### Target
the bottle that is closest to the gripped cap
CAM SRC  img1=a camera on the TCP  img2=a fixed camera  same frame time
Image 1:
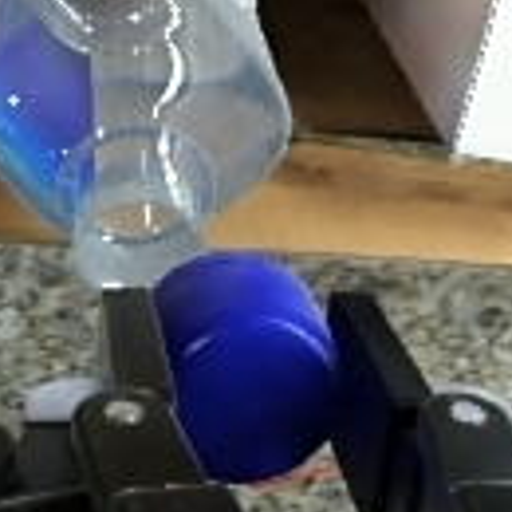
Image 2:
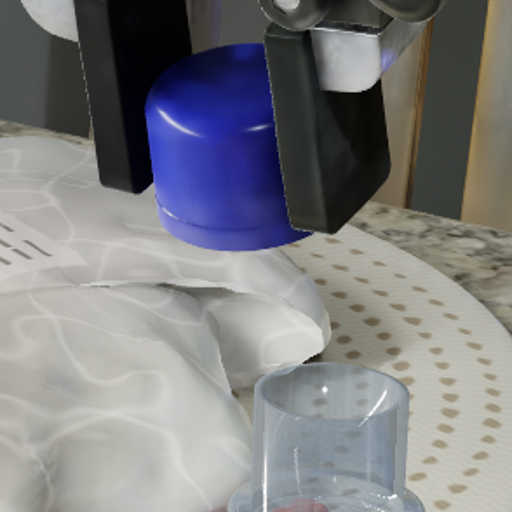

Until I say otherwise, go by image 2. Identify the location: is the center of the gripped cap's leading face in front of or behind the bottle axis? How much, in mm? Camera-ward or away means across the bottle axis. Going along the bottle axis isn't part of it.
0 mm
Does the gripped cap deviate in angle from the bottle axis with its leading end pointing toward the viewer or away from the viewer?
Away
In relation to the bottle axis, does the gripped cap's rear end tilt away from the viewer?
No
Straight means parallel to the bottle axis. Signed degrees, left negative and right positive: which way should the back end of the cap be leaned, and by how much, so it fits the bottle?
+8°
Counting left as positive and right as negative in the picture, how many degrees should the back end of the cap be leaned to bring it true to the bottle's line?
-8°
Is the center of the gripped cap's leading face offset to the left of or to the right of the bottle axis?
Left
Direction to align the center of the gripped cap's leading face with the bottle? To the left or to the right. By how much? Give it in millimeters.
Right, 14 mm
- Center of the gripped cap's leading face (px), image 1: (226, 337)
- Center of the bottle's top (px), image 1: (140, 253)
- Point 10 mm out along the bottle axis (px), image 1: (143, 285)
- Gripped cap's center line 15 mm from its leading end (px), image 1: (242, 383)
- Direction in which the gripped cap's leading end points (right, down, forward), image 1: [-0.01, -0.53, 0.85]
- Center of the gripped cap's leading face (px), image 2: (253, 202)
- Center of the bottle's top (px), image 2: (331, 392)
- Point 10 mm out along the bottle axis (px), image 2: (334, 335)
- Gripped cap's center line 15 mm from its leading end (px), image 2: (242, 120)
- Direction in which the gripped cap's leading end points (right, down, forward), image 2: [0.10, 0.84, 0.53]
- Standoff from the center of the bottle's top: 32 mm
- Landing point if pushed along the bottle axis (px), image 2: (247, 389)
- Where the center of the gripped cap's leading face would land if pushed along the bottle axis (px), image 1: (208, 225)
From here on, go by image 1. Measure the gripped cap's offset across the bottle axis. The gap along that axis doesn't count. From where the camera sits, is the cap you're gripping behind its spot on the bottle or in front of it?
In front
